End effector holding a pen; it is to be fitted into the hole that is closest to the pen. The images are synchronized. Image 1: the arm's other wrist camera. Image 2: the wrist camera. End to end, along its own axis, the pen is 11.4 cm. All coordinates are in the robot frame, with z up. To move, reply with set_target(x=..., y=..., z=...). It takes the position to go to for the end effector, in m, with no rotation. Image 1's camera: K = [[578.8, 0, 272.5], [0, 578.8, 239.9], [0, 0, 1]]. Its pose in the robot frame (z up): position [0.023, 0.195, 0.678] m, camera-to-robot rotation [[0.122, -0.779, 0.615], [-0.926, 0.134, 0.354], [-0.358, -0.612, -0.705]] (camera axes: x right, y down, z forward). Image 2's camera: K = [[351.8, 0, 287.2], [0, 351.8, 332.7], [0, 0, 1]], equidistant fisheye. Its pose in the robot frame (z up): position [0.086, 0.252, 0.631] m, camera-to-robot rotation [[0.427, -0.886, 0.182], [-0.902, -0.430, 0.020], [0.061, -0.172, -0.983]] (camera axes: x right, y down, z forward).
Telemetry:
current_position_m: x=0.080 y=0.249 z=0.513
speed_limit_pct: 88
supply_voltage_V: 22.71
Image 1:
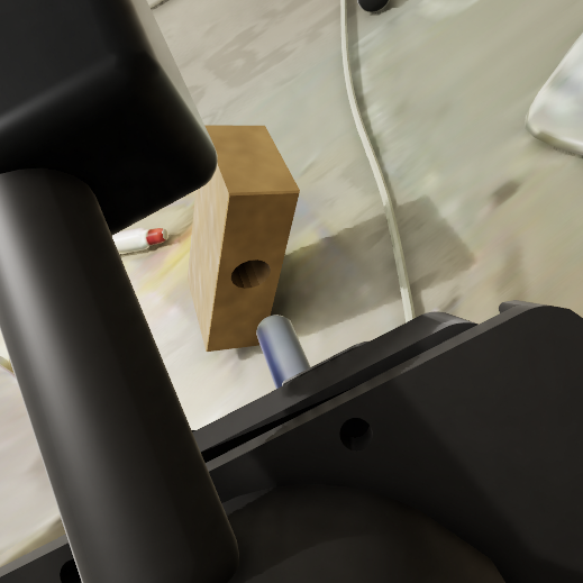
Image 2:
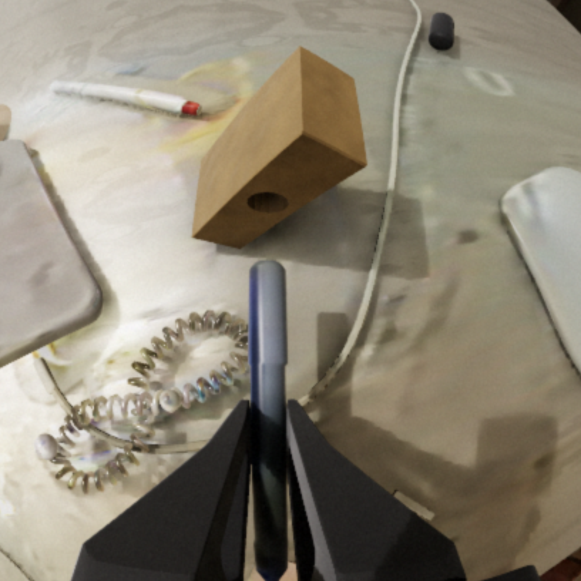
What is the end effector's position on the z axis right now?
0.513 m
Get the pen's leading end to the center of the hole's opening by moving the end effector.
set_target(x=0.101, y=0.260, z=0.515)
